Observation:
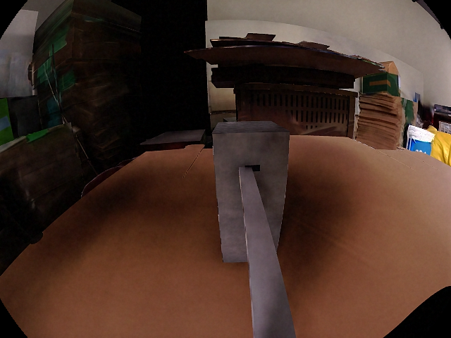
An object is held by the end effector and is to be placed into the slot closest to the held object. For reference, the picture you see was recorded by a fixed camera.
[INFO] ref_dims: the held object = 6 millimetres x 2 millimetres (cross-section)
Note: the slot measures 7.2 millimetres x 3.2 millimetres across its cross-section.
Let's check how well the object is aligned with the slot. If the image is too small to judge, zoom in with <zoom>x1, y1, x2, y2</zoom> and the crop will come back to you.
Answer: <zoom>180, 110, 280, 210</zoom>
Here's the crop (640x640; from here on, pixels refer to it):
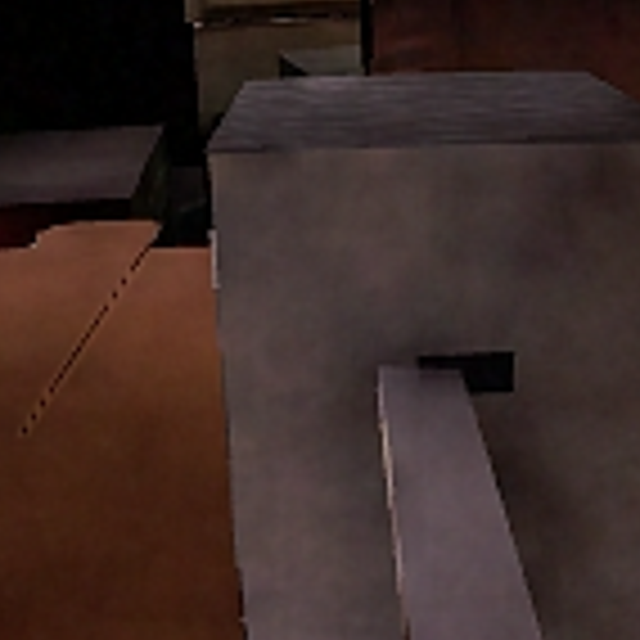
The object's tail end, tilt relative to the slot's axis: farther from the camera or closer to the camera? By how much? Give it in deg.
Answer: 1° closer
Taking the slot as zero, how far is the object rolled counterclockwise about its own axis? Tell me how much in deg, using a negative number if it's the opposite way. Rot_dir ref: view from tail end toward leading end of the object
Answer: -3
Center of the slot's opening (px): (465, 374)
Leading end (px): (419, 380)
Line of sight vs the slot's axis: 22°
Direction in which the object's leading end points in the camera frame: [0.03, -0.35, 0.94]
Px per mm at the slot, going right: 13.6
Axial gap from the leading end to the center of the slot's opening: 0.2 mm
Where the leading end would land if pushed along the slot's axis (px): (418, 379)
